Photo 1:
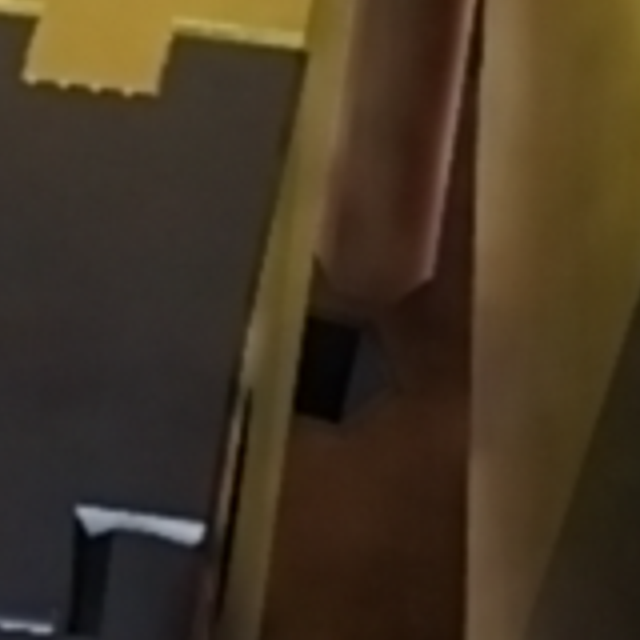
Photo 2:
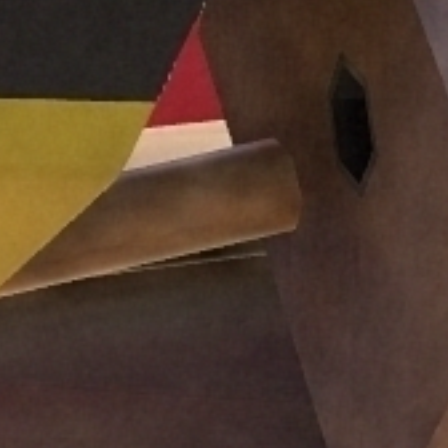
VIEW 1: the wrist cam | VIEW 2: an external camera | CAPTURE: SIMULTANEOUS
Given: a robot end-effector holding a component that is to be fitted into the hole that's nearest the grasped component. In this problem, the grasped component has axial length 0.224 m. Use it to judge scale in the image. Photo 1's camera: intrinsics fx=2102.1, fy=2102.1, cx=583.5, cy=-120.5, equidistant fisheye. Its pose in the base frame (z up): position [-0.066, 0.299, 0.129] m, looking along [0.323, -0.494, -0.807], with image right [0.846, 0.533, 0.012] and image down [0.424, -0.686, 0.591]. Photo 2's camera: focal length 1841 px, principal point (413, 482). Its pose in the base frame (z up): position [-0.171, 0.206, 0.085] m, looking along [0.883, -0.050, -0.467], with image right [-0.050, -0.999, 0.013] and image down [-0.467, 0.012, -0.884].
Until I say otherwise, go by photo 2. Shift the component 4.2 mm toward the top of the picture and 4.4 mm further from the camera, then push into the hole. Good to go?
No. That move goes the wrong way. Swing the component's back end 5.7 deg toward the top of the picture, pivoting on its leading end. Shift the component 4.2 mm toward the top of the picture and 4.4 mm nearer to the camera. Then push it straight in.
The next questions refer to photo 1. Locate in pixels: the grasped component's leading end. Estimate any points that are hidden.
(373, 263)
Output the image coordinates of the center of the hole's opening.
(314, 366)
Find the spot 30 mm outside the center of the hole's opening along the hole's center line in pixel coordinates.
(390, 21)
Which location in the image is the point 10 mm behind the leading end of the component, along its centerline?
(389, 145)
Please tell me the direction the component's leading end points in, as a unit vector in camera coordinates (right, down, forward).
[-0.16, 0.84, 0.51]
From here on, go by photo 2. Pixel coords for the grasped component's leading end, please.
(284, 183)
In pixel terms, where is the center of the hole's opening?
(351, 124)
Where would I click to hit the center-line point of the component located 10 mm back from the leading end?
(172, 209)
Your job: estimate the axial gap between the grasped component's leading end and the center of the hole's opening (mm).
4.9
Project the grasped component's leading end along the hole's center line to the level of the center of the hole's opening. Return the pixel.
(340, 177)
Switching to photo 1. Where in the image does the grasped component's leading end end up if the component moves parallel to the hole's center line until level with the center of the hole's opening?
(361, 312)
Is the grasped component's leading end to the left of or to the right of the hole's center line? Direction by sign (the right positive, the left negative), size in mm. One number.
+2.3
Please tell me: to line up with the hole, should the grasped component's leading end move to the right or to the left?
Left
